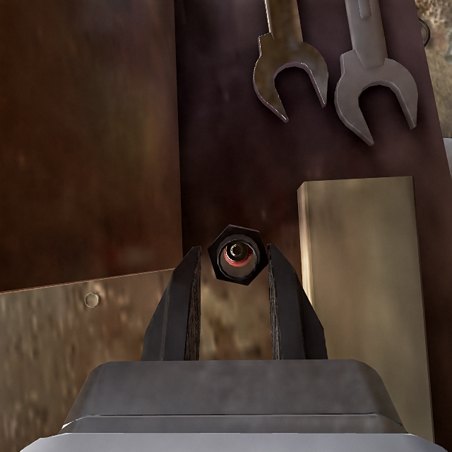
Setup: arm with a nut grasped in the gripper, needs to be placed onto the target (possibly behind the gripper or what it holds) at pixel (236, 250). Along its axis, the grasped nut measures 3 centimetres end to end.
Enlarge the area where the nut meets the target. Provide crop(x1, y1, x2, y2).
crop(200, 200, 300, 300)
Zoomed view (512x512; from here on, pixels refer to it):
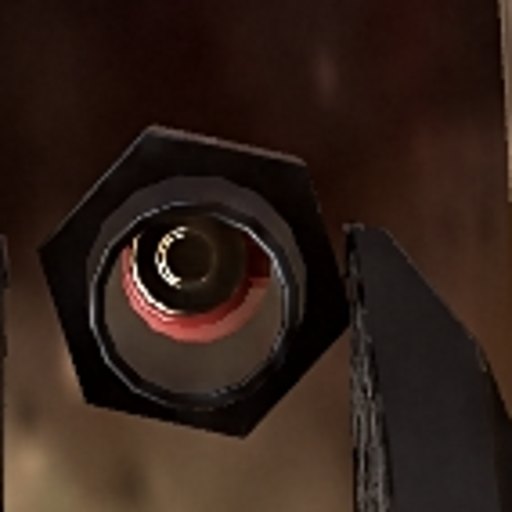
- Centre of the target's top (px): [187, 257]
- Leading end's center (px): [196, 265]
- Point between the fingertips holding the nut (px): [193, 213]
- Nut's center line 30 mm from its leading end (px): [193, 306]
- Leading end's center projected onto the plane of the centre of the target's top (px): [199, 265]
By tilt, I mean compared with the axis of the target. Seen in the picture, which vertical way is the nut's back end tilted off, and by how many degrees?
Down, 5°
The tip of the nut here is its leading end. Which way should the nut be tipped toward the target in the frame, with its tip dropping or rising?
dropping
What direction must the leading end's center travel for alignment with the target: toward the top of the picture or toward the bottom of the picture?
Up
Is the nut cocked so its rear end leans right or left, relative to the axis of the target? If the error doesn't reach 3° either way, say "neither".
neither
